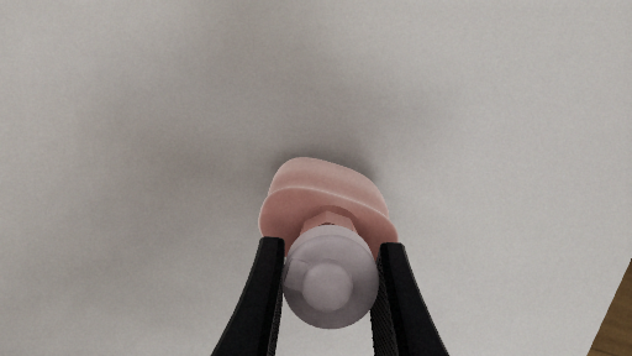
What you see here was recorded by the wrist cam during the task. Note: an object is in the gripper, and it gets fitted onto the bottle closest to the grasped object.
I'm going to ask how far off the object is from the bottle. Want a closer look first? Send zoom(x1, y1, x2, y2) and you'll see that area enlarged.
zoom(240, 186, 410, 356)
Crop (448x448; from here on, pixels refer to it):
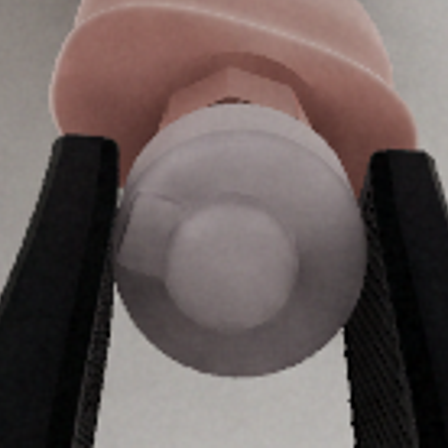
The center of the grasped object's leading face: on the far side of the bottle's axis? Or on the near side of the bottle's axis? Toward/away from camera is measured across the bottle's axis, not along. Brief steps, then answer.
Leading end at x=237, y=214, bottle at x=236, y=184
Gap along the axis ≈ 1.0 mm
Pushed straight on, it lands at x=237, y=211
Its miss has a component of 26.7 px to the far side
Scale that way ≈ 8.72 px/mm
Offset = 26.7 / 8.72 = 3.1 mm
=> Far side
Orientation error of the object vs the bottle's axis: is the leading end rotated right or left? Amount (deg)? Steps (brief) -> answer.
Leading end at x=237, y=214
10 mm back along its center line: x=238, y=243
If it were straight, that would be at x=237, y=249
The difference has a component of 1.0 px right
At about 9.87 px/mm, that's 1.0 / 9.87 = 0.1 mm
Its tail end leans asin(0.1 / 10) = 1° that way, so its leading end points left
=> 1° left
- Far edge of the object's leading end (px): x=239, y=326
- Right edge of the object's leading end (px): x=353, y=213
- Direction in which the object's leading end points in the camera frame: [0.01, -0.11, 0.99]
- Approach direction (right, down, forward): [0.02, -0.17, 0.99]
